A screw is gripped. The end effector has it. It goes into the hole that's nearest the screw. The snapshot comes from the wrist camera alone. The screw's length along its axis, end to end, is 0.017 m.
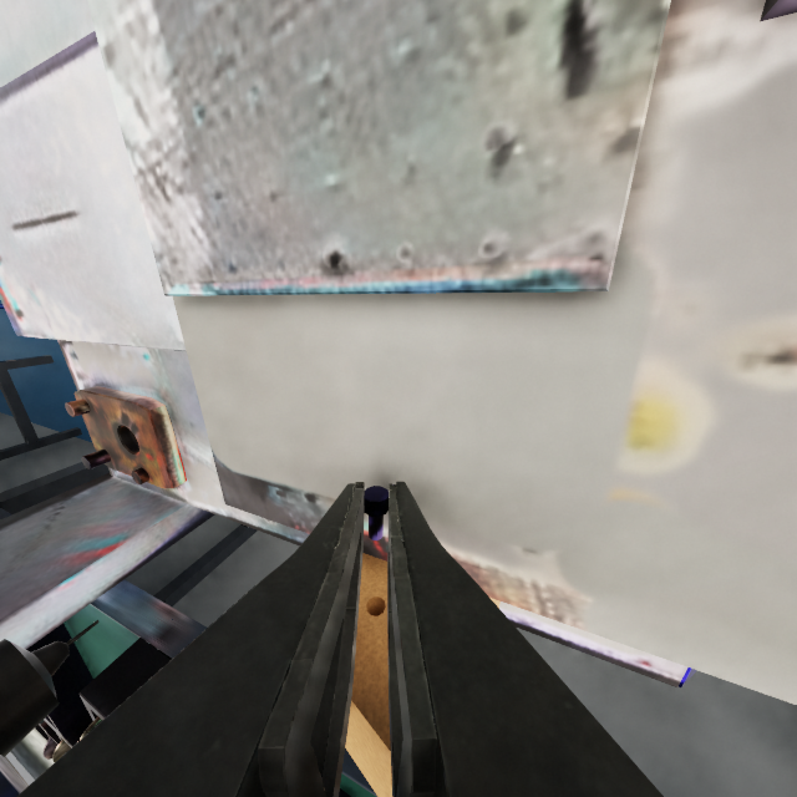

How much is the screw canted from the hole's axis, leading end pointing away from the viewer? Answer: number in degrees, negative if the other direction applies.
-3
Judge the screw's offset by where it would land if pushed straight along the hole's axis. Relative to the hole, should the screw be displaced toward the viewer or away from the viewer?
Toward the viewer
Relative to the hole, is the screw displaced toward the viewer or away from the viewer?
Away from the viewer
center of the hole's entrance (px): [376, 606]
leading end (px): [375, 536]
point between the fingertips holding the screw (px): [376, 498]
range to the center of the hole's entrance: 12.9 cm
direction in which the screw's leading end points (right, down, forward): [-0.03, 0.95, 0.30]
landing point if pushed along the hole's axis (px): [376, 596]
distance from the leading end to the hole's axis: 3.7 mm
